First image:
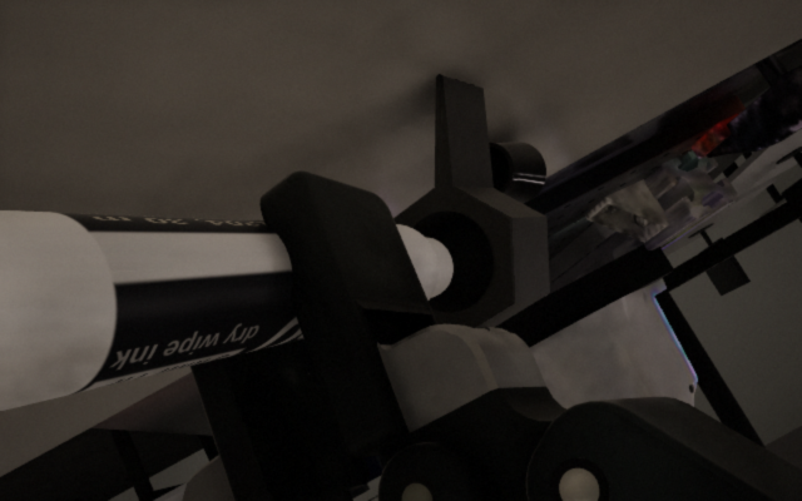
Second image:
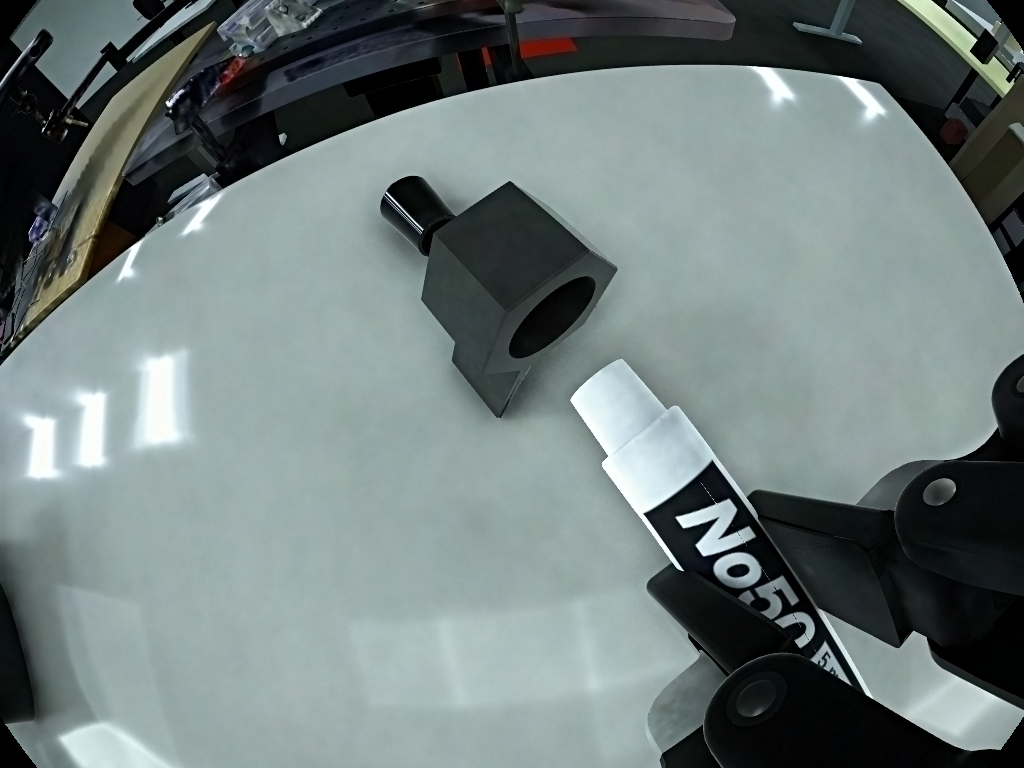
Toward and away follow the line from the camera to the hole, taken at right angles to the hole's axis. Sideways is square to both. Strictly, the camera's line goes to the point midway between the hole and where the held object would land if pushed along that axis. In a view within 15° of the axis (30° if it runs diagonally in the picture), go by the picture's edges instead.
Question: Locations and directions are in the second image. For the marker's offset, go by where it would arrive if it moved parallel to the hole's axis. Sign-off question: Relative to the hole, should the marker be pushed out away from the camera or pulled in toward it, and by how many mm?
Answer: Out away from the camera, 2 mm
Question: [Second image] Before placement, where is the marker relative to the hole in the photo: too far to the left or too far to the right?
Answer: It's too far to the left.
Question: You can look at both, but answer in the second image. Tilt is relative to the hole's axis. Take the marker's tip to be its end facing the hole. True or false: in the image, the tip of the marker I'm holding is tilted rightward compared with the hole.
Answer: True
